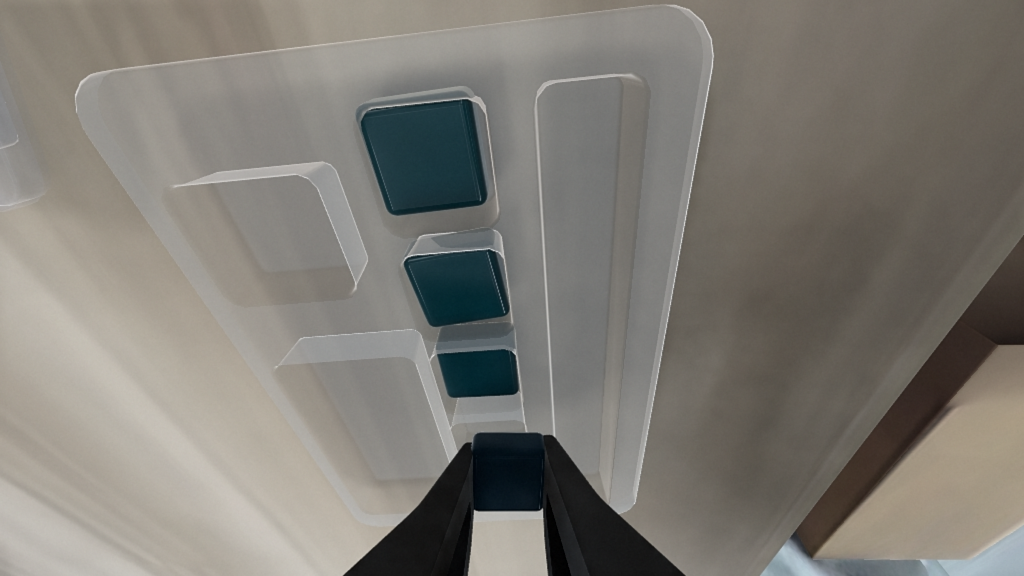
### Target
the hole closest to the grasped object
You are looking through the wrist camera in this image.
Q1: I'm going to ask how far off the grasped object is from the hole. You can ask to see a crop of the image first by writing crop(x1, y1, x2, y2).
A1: crop(430, 330, 640, 540)
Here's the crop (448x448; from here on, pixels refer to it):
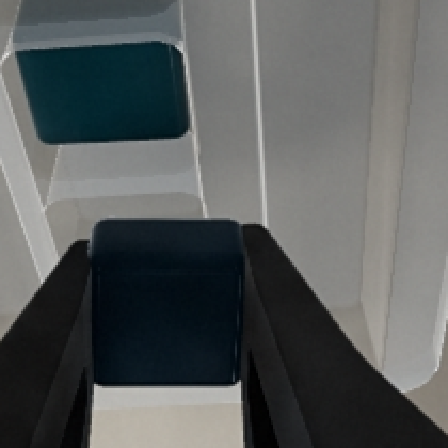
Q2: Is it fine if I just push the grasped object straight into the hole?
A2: Not yet. Tilt the grasped object's tail end 18° to the far side, pivoting on its leading end. Roll it 7° counterclockwise, as seen from its tail end. Move the grasped object 5.1 mm left. Then slide it straight in.
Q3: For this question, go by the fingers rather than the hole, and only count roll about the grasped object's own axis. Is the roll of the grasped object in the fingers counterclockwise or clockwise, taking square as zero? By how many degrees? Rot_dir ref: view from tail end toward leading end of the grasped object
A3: clockwise, 1°
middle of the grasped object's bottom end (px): (166, 274)
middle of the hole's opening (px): (130, 248)
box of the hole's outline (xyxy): [38, 192, 214, 297]
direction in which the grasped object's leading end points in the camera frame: [-0.02, -0.28, 0.96]
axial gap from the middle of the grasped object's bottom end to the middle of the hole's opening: 4.0 mm
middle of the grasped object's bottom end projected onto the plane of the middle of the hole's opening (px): (166, 247)
